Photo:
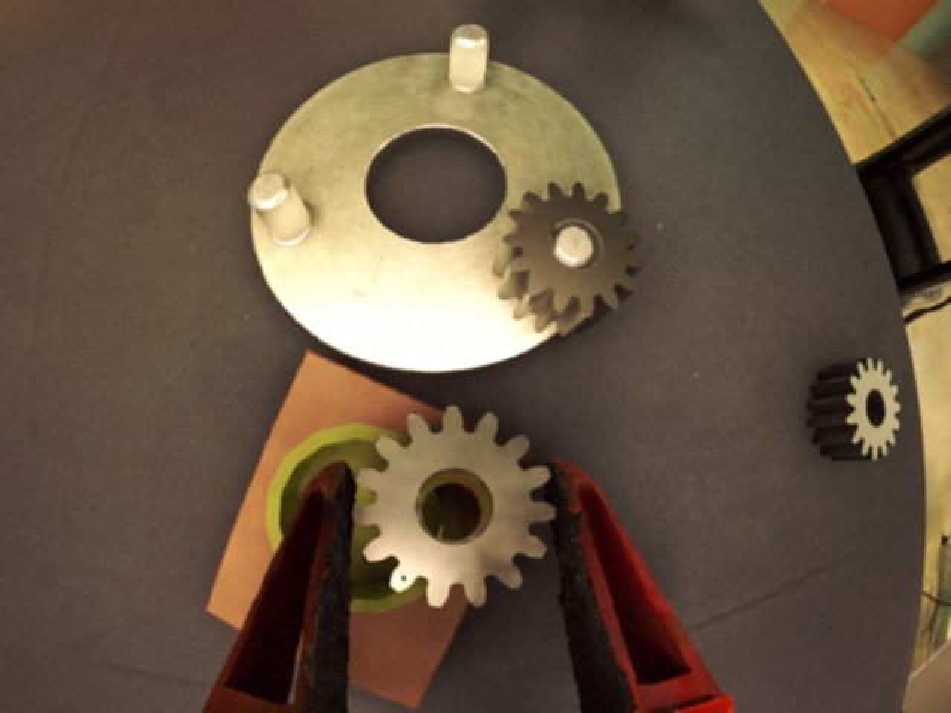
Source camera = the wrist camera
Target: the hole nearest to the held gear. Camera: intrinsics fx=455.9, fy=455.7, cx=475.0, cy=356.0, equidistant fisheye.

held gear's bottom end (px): (451, 512)
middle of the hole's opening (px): (358, 521)
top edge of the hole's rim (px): (358, 438)
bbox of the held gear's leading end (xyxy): [368, 432, 532, 592]
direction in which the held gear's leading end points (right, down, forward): [-0.07, 0.38, 0.92]
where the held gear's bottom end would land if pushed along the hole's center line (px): (450, 508)
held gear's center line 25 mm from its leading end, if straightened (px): (454, 531)
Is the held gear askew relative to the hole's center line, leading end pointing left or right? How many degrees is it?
0 degrees
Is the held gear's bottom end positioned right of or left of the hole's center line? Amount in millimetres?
right, 25.2 mm
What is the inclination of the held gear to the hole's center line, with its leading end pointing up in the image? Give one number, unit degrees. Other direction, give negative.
-12
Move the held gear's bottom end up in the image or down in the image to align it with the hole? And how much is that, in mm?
down, 4.4 mm
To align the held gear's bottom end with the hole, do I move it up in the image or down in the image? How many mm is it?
down, 4.4 mm
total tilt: 12 degrees
